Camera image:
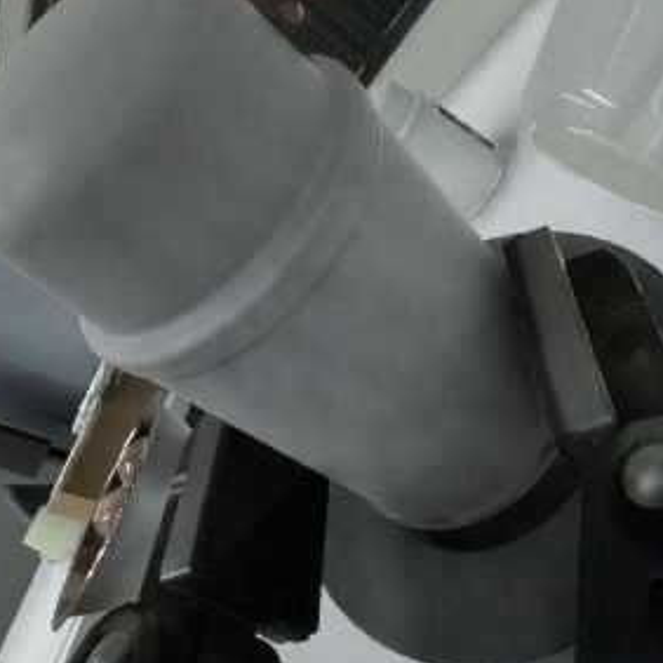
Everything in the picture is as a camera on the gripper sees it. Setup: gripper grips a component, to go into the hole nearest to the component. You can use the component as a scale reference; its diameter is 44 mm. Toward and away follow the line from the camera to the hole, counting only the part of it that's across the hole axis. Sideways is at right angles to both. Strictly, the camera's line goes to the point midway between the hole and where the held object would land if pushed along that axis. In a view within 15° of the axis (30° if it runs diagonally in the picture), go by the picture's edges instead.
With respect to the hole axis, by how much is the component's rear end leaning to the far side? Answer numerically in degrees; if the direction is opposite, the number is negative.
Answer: -1

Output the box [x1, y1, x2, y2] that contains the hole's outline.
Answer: [365, 304, 605, 551]

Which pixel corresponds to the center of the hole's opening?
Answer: (474, 417)

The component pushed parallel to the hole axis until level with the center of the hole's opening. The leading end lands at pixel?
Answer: (460, 408)

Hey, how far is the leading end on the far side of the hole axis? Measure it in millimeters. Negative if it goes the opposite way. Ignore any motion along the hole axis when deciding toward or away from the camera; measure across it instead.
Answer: 4

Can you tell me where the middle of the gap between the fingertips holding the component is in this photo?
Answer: (407, 341)

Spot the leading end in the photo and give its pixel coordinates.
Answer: (455, 403)

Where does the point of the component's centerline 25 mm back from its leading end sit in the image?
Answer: (371, 333)

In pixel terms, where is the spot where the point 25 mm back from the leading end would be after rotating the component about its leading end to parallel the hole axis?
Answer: (370, 332)

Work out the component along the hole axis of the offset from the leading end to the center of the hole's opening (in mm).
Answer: 2
